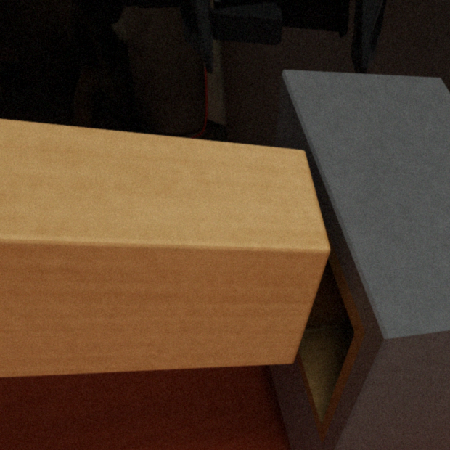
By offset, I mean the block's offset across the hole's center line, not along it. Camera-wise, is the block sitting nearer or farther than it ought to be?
nearer
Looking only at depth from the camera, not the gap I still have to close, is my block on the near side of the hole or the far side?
It's on the near side.
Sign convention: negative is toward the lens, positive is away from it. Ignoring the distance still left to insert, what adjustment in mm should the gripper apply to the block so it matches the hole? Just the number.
9.0
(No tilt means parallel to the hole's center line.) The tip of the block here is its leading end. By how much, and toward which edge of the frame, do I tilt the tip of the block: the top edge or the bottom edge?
6° toward the top edge
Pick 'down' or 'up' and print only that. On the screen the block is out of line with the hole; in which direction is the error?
up
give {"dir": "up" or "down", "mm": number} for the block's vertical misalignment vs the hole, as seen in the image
{"dir": "up", "mm": 15.3}
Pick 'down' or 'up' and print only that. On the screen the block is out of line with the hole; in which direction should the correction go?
down
